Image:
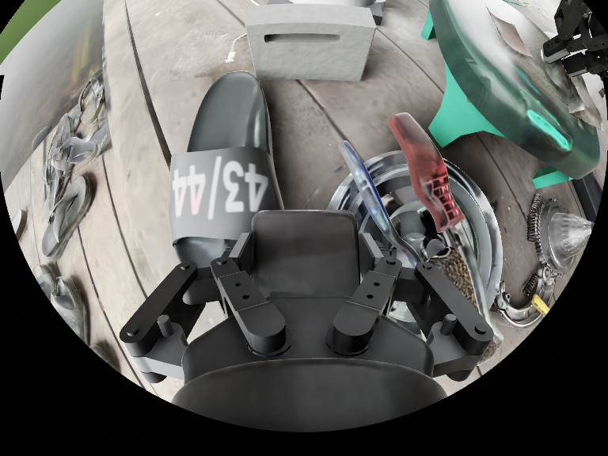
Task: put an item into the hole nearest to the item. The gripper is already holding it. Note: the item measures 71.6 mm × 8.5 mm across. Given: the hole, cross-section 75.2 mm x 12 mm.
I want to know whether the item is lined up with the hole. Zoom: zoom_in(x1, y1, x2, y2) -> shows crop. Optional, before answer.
zoom_in(140, 0, 480, 340)
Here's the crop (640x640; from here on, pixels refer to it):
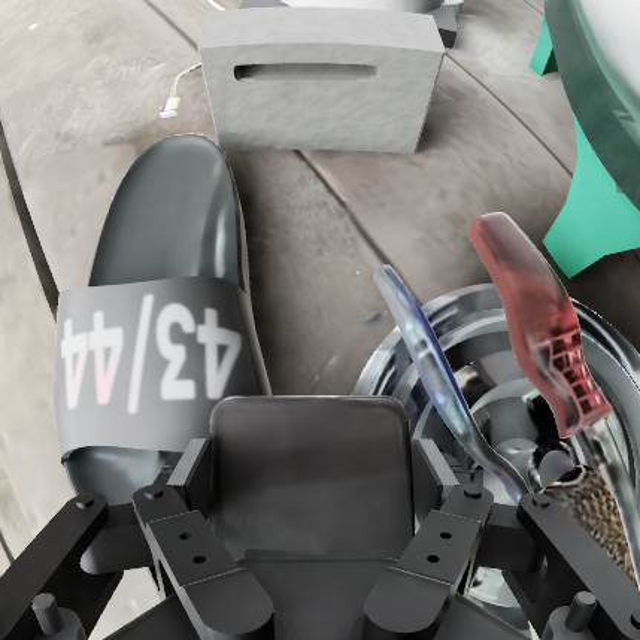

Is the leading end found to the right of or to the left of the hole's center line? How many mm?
left, 0.2 mm

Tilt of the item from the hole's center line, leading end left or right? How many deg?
0°

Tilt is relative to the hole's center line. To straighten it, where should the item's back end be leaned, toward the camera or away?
It should be leaned away from the camera.

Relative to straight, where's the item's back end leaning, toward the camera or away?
It's leaning toward the camera.

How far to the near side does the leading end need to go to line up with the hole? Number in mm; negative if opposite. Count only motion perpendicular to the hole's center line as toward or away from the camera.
6.9

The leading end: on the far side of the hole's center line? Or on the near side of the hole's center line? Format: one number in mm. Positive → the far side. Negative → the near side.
6.9

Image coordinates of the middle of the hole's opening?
(307, 71)

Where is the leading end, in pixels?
(309, 396)

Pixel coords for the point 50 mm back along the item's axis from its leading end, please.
(310, 536)

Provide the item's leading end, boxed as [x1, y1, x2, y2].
[222, 393, 395, 400]

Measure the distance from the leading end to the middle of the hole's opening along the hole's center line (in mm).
171.6 mm

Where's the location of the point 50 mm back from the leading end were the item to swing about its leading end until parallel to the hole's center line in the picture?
(310, 536)

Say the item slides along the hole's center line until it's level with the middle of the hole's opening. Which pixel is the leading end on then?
(307, 81)
